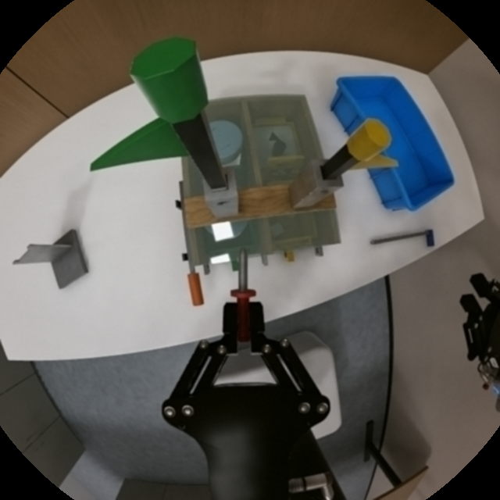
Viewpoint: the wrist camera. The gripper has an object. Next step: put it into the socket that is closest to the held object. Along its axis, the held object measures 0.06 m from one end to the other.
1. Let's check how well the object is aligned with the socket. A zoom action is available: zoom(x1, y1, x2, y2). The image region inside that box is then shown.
zoom(160, 180, 320, 340)
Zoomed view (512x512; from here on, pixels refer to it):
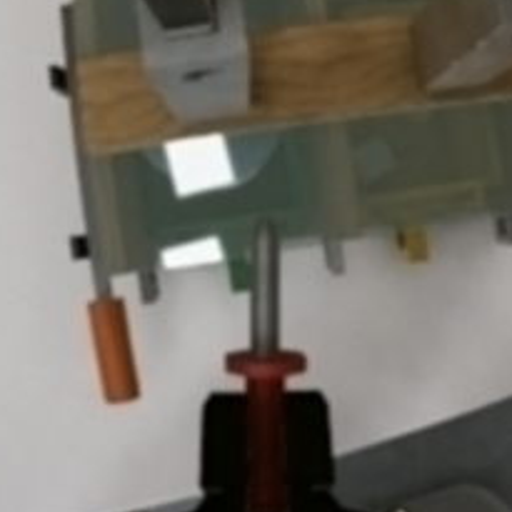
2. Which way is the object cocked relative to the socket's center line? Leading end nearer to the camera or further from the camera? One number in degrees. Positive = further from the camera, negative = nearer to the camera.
1
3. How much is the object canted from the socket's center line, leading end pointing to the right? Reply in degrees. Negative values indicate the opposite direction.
9
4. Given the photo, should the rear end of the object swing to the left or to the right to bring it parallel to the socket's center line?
Right
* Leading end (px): (265, 216)
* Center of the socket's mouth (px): (200, 75)
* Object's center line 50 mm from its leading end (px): (265, 465)
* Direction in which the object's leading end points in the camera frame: [0.00, -1.00, 0.01]
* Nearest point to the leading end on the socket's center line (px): (221, 223)
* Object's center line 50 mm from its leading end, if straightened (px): (302, 460)
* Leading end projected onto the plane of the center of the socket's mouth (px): (242, 66)
